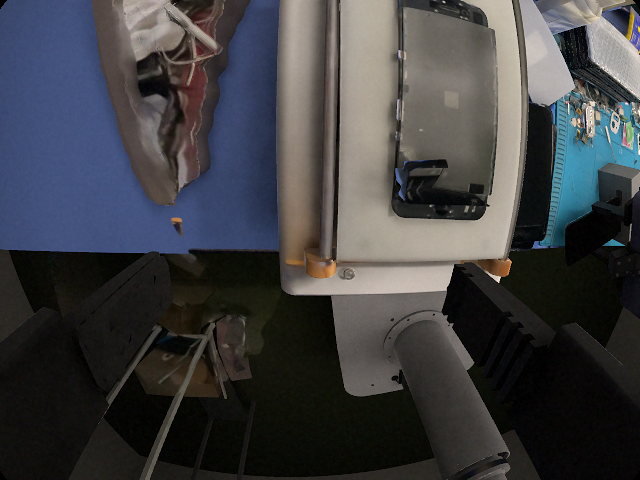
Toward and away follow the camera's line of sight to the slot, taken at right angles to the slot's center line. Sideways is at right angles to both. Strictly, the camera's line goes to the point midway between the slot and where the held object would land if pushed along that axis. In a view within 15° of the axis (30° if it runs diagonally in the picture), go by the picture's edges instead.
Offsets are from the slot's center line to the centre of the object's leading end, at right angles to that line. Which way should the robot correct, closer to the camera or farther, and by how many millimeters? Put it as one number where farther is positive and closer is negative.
-3.2 mm

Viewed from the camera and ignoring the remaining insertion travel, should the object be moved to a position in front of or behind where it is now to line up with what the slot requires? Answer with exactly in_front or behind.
in_front

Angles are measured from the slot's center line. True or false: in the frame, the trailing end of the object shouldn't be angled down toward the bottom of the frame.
False

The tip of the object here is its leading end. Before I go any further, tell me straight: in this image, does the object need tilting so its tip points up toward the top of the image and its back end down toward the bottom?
Yes

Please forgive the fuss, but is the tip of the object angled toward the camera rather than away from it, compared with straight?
Yes

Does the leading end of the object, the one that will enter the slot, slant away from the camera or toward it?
toward

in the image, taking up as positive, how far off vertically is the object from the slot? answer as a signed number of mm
-3.8 mm
